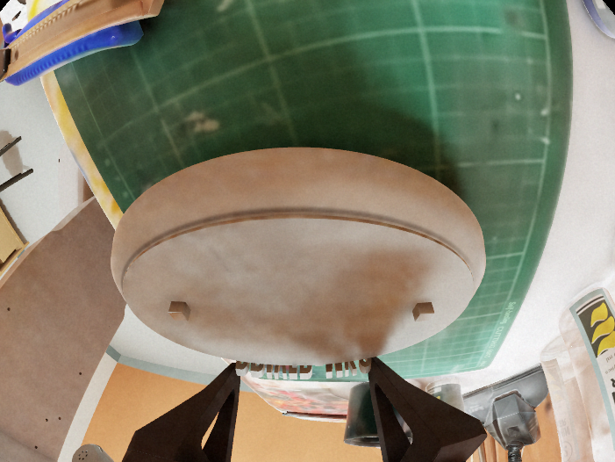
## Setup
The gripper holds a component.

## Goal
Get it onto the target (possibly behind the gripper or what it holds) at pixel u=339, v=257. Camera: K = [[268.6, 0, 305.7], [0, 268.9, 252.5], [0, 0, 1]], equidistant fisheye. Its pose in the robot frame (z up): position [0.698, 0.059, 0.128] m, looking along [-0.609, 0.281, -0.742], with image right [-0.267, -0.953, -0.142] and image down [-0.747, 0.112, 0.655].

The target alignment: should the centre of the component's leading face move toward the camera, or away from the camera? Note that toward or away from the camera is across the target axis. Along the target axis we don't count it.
Away

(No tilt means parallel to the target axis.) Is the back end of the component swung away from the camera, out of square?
Yes

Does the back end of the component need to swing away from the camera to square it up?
No

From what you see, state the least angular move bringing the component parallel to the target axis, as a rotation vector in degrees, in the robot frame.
[-7, 9, 0]

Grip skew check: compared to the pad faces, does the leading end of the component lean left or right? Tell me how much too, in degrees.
0.3° right

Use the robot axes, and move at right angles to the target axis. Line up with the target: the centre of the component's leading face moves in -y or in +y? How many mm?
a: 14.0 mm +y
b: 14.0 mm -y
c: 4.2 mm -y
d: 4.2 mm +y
b

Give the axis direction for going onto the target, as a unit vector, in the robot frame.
[0.00, 0.00, -1.00]

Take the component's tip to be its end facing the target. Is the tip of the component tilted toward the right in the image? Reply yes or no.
no

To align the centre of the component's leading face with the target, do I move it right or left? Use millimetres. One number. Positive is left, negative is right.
-15.5

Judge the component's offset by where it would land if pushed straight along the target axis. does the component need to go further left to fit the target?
no

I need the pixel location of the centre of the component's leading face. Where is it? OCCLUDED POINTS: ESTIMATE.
(297, 291)

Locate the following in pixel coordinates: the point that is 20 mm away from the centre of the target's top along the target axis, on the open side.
(336, 289)

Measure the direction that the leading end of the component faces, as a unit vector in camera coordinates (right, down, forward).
[-0.02, -0.75, 0.67]

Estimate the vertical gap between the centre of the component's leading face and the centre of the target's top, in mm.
25.5

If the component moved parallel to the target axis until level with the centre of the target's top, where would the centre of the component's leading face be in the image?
(306, 249)
